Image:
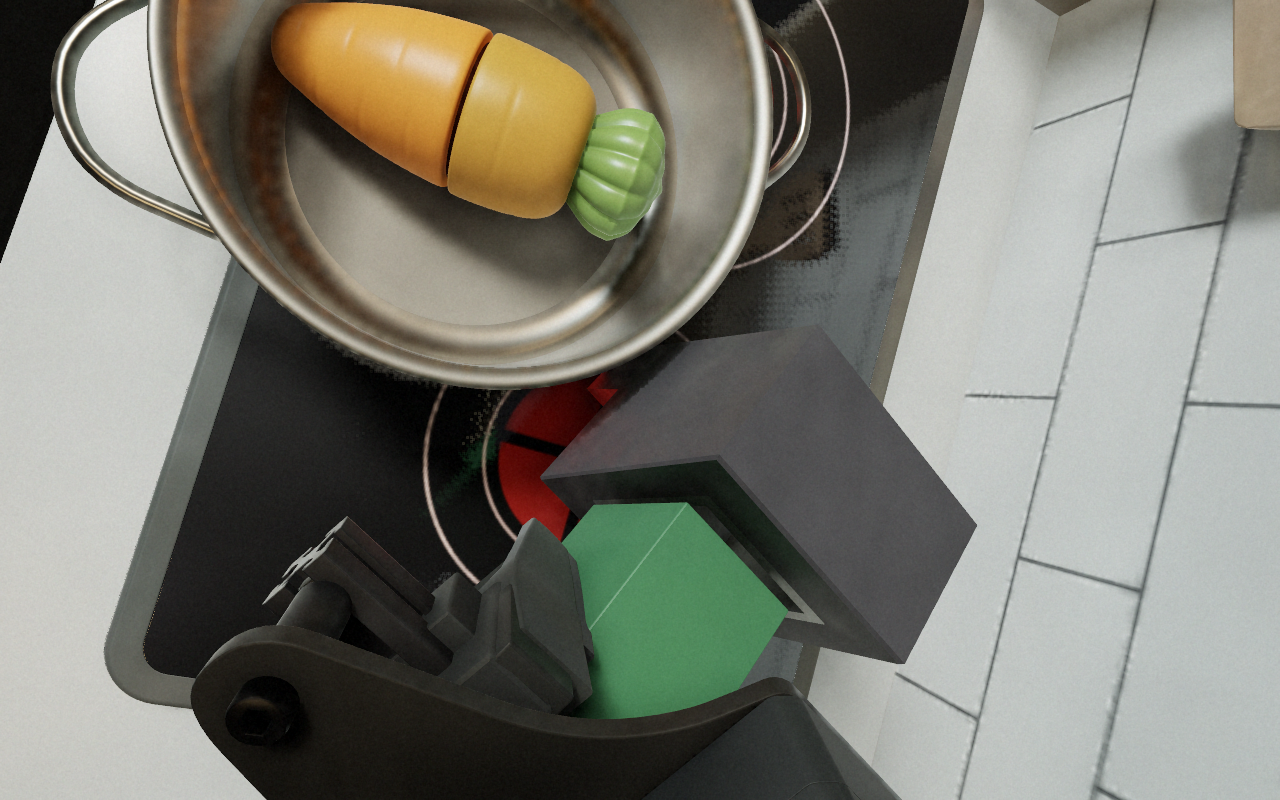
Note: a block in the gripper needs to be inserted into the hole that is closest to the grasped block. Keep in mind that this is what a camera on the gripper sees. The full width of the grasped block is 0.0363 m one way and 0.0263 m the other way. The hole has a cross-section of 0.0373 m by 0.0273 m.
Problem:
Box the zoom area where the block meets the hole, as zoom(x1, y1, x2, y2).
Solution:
zoom(530, 380, 890, 740)
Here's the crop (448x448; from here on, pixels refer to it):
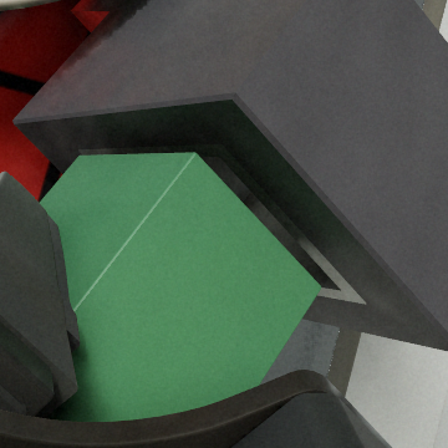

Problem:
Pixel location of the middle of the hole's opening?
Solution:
[207, 219]

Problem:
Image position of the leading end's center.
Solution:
[189, 214]

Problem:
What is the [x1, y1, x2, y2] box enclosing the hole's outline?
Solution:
[94, 156, 341, 290]

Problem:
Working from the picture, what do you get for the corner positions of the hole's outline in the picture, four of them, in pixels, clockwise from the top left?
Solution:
[94, 159], [219, 156], [341, 290], [198, 266]

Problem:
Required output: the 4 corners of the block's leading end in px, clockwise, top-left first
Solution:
[79, 154], [195, 150], [323, 287], [185, 262]

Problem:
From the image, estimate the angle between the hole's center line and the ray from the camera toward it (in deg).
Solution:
71°

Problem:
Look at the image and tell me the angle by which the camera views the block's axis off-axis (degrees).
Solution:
72°

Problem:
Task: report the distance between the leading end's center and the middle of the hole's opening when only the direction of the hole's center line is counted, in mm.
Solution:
3.2 mm

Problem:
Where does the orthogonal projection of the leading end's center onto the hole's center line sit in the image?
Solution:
[195, 235]

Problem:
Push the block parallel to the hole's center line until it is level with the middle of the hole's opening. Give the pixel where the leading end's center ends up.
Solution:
[202, 197]

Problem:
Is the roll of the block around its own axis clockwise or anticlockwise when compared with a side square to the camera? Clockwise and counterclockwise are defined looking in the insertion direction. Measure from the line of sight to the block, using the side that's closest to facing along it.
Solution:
clockwise

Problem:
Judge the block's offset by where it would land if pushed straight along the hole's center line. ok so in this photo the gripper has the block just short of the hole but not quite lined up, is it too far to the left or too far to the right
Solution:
too far to the left

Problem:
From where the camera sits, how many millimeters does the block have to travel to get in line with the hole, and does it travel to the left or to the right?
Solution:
2.5 mm, to the right

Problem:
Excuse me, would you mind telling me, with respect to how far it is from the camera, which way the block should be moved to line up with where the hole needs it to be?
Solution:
Farther from the camera

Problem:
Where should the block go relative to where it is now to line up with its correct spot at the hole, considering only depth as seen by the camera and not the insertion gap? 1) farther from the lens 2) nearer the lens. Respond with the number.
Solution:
1

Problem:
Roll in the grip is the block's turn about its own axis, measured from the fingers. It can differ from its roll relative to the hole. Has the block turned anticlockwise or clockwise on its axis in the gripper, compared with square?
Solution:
anticlockwise
